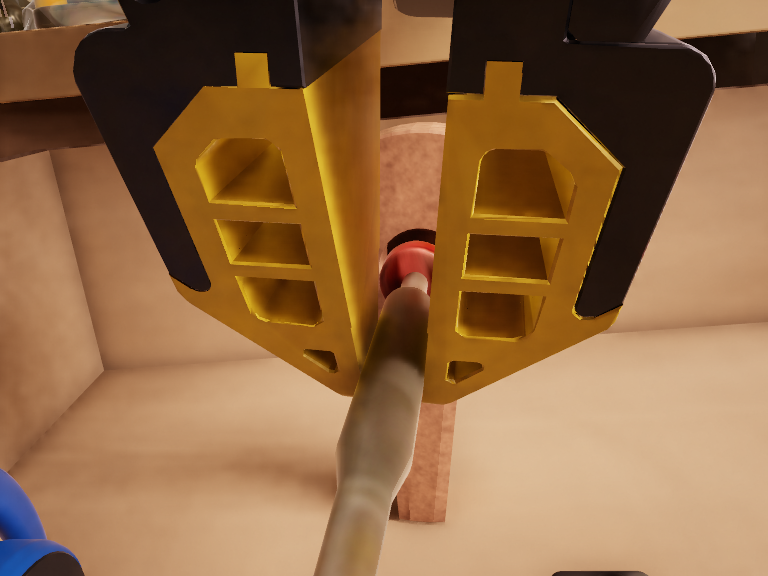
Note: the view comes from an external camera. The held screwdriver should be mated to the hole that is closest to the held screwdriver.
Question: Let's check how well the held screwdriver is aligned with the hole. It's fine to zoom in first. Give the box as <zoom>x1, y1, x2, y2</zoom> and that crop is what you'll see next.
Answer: <zoom>330, 180, 590, 440</zoom>
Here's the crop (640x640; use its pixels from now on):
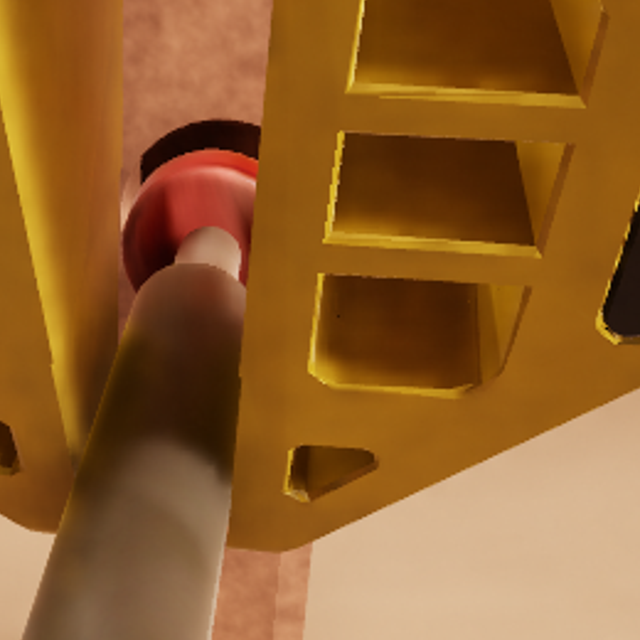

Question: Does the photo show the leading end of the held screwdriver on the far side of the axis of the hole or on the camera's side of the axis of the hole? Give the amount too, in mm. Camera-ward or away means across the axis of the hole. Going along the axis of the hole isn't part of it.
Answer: 0.3 mm to the camera's side

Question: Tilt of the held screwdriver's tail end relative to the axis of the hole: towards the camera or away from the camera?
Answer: Away

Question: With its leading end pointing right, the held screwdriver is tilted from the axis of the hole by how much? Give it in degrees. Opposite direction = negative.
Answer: -0.8

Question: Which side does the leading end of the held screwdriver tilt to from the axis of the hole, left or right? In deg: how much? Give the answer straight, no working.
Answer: 0.8 degrees left

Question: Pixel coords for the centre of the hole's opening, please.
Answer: (222, 219)

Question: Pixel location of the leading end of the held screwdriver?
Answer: (215, 229)

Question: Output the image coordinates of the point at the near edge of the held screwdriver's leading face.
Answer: (237, 149)

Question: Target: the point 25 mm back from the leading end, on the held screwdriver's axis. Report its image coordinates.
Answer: (189, 341)

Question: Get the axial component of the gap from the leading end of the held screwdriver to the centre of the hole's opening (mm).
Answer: 4.5

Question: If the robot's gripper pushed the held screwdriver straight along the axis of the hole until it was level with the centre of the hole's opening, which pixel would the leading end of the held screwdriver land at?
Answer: (219, 215)
